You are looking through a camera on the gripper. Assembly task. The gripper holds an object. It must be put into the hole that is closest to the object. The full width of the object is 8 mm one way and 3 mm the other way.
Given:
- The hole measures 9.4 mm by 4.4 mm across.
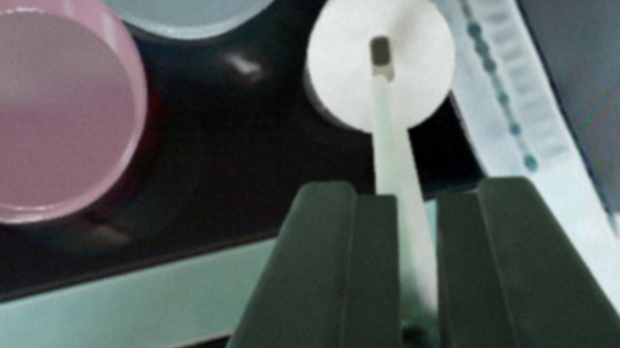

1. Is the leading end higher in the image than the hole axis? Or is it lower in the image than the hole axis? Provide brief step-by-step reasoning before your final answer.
Leading end at (386, 96), hole at (382, 60)
Gap along the axis ≈ 24.3 mm
Pushed straight in, it lands at (383, 77)
Its miss has a component of 17.3 px toward the bottom of the picture
Scale that way ≈ 5.11 px/mm
Offset = 17.3 / 5.11 = 3.4 mm
Answer: lower

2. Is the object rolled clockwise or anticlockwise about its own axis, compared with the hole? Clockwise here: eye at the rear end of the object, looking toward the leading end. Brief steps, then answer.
Across its leading end, its midline runs from (378, 100) to (393, 91)
Matched to the hole, that would run from (377, 97) to (394, 95)
So it's rolled about 24° anticlockwise
Answer: anticlockwise

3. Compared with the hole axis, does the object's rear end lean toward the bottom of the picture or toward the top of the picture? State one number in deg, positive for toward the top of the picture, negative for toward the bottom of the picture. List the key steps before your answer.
Leading end at (386, 96)
50 mm back along its center line: (396, 164)
If it were straight, that would be at (396, 156)
The difference has a component of 8.1 px toward the bottom of the picture
At about 7.74 px/mm, that's 8.1 / 7.74 = 1.0 mm
Its rear end leans asin(1.0 / 50) = 1° that way, so its leading end points toward the top of the picture
Answer: -1
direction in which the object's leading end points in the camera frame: [-0.03, -0.35, 0.93]
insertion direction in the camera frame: [-0.03, -0.33, 0.94]
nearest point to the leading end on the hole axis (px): (385, 76)
